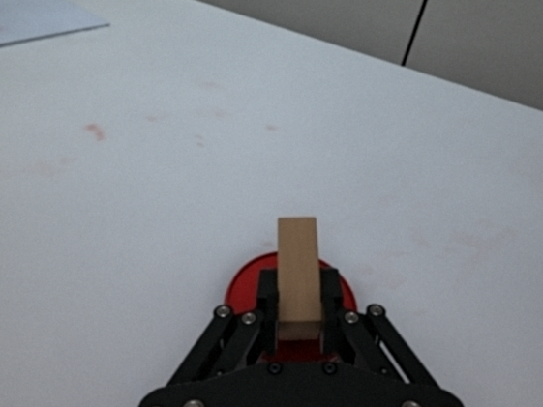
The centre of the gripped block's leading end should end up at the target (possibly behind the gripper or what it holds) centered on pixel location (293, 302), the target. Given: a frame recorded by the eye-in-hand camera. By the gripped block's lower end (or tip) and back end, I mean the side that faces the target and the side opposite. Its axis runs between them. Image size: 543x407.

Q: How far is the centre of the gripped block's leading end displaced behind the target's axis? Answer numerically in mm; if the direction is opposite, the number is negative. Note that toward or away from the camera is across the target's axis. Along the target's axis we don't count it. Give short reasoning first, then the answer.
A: Lower end at x=296, y=289, target at x=293, y=302
Gap along the axis ≈ 9.2 mm
Pushed straight on, it lands at x=293, y=300
Its miss has a component of 1.3 px away from the viewer
Scale that way ≈ 1.79 px/mm
Offset = 1.3 / 1.79 = 0.7 mm
So: 0.7

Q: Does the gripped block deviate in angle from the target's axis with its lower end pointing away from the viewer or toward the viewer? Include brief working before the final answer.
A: If it were straight, the gripped block would be seen about 37° from end-on
It's seen about 19° from end-on
Its back end leans 37 - 19 = 18° toward the viewer, so its lower end points away from the viewer
So: Away

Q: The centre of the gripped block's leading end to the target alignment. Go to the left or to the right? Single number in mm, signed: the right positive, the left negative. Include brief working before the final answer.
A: Lower end at x=296, y=289, target at x=293, y=302
Gap along the axis ≈ 9.2 mm
Pushed straight on, it lands at x=293, y=300
Its miss has a component of 0.1 px to the right
Scale that way ≈ 2.11 px/mm
Offset = 0.1 / 2.11 = 0.0 mm
So: 0.0

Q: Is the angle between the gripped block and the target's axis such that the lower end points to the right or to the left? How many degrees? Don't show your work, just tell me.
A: Right, 4°
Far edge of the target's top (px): x=306, y=253
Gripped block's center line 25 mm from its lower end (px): x=298, y=269
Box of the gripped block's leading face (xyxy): [278, 244, 317, 340]
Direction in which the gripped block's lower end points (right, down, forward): [-0.03, 0.55, 0.83]
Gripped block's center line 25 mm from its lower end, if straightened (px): x=306, y=254
